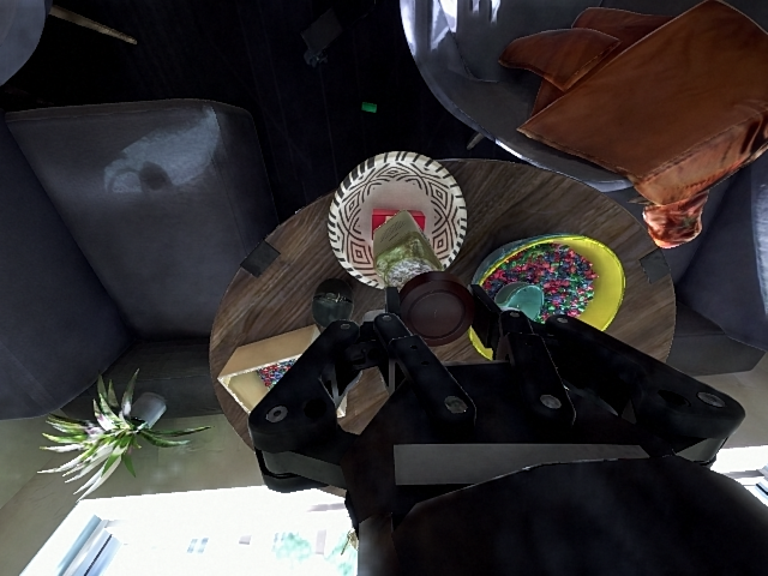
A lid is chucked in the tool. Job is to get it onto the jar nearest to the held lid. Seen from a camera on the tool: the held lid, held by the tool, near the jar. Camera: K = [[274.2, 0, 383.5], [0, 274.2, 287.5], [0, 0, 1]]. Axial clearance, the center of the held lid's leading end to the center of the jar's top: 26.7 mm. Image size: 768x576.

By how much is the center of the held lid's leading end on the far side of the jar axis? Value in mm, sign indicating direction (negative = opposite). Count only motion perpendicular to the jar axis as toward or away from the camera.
3.7
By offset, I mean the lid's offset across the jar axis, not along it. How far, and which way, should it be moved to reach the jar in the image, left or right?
8.1 mm left
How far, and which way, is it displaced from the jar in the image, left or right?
8.1 mm right
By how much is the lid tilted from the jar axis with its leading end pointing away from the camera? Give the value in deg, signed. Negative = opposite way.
0
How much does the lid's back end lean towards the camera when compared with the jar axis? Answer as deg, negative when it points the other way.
0
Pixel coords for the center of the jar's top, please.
(412, 283)
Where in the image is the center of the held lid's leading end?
(432, 304)
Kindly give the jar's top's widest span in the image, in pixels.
56
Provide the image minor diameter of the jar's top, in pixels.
49
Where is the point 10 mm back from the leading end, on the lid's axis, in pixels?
(435, 313)
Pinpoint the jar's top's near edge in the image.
(404, 258)
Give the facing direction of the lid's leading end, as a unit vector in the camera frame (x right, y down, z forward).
[-0.03, -0.47, 0.88]
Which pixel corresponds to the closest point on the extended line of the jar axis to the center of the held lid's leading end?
(417, 303)
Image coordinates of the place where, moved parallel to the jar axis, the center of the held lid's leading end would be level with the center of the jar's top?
(425, 284)
